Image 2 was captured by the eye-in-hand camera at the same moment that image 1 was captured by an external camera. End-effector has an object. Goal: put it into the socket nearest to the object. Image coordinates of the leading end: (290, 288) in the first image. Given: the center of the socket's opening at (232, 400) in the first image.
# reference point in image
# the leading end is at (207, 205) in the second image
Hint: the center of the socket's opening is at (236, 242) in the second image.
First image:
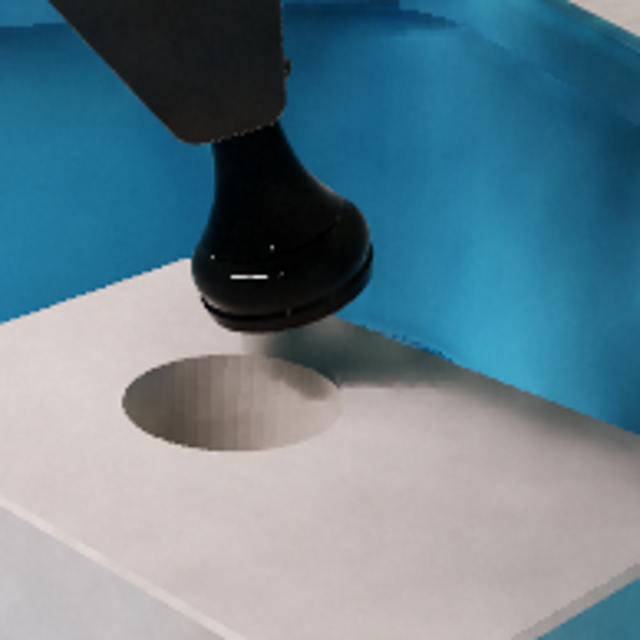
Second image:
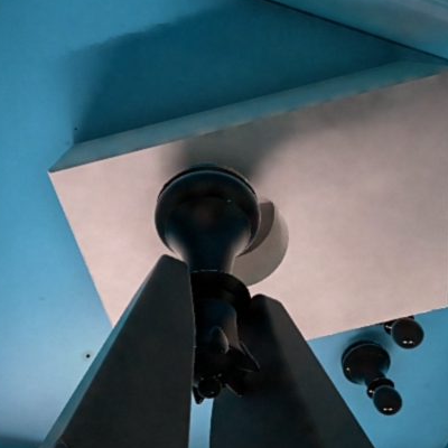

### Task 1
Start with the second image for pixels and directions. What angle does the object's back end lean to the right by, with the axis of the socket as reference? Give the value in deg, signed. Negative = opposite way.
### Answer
-7

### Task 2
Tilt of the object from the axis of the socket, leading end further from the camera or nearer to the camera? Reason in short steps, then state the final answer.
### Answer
Leading end at (207, 205)
30 mm back along its center line: (208, 326)
If it were straight, that would be at (221, 277)
The difference has a component of 49.8 px further from the camera
At about 6.09 px/mm, that's 49.8 / 6.09 = 8.2 mm
Its back end leans asin(8.2 / 30) = 16° that way, so its leading end points nearer to the camera
Final answer: Nearer

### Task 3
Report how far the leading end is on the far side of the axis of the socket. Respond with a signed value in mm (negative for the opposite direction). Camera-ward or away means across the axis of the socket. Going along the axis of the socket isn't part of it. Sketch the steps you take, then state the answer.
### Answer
The second image: leading end at (207, 205), socket at (236, 242)
The first image: leading end at (290, 288), socket at (232, 400)
Let g be the gap along the axis, d the offset away from the second image's camera, and s the offset to the right in the second image
s ≈ -3.9 mm
In the second image it looks -8.5 mm out along the axis: 0.42 g + 0.91 d + 0.04 s = -8.5
In the first image it looks 12.4 mm out along the axis: 0.9 g - 0.31 d - 0.31 s = 12.4
Solving: g = 8.0 mm, d = -12.9 mm
Final answer: -12.9

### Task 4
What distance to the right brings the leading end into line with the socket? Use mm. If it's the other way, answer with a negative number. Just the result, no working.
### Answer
3.9

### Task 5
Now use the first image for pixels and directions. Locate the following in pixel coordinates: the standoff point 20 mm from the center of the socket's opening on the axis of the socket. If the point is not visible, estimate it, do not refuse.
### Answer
(235, 222)

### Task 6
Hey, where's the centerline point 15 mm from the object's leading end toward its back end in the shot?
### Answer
(254, 168)

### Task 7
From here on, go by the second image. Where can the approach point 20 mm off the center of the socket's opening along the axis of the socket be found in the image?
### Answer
(249, 285)

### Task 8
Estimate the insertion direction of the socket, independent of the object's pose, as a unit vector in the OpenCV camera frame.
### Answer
[-0.08, -0.46, 0.88]

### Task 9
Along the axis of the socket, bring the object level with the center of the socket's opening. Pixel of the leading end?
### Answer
(205, 192)

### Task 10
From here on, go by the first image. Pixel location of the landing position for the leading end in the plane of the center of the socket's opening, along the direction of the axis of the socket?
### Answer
(288, 354)
